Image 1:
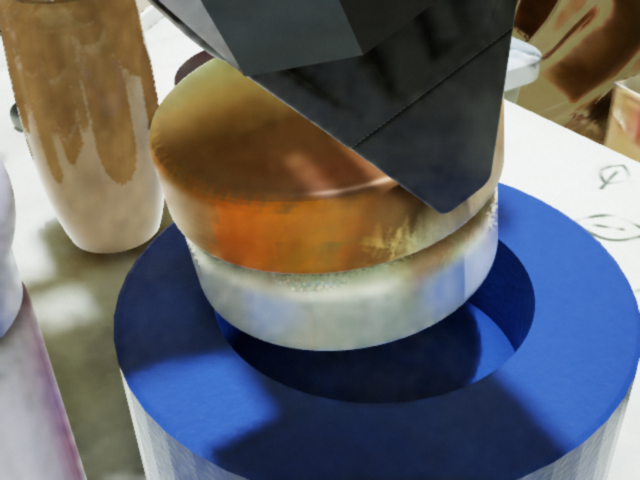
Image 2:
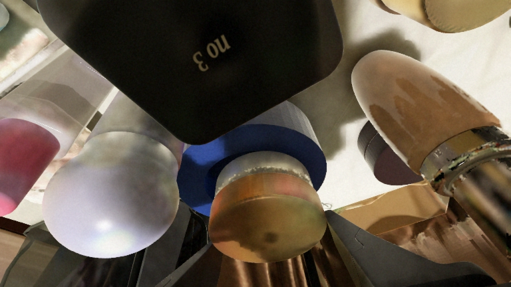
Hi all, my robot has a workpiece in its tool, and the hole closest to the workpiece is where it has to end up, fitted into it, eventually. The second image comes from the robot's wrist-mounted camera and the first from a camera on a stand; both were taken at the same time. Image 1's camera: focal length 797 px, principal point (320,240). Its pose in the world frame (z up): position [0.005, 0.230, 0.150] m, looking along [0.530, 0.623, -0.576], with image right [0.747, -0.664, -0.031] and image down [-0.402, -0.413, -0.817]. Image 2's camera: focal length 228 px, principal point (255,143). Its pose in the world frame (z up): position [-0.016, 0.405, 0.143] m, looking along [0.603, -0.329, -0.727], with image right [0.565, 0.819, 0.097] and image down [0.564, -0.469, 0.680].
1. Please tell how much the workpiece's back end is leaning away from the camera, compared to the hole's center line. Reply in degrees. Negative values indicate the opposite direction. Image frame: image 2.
-7
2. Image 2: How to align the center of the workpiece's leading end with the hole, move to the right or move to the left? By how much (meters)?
left, 0.0081 m
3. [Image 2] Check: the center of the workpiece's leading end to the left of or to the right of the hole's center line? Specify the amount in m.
right, 0.0081 m
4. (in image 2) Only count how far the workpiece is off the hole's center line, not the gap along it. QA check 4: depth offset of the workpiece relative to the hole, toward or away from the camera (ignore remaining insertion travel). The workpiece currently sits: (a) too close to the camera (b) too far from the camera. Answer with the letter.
a
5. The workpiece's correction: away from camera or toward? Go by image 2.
Away from the camera.
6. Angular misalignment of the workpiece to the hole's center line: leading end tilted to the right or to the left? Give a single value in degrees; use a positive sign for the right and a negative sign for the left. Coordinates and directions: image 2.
2
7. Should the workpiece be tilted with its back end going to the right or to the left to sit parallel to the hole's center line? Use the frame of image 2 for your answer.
right
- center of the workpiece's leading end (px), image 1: (345,243)
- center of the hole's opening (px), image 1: (372,285)
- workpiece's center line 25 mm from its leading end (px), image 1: (331,152)
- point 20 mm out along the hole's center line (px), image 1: (373,211)
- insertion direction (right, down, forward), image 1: [0.03, 0.82, 0.58]
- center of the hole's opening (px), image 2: (251,184)
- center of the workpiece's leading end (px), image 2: (263,186)
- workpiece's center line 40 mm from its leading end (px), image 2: (268,236)
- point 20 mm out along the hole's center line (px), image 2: (254,207)
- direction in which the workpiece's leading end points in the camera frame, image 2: [-0.05, -0.59, 0.81]
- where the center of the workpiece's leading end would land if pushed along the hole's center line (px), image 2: (262,179)
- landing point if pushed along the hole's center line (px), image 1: (346,267)
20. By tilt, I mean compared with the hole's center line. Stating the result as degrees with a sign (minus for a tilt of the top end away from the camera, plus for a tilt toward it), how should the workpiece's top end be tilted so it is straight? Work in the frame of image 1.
-4°
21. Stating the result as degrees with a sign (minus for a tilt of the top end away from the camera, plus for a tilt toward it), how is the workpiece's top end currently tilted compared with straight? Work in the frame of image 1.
+4°
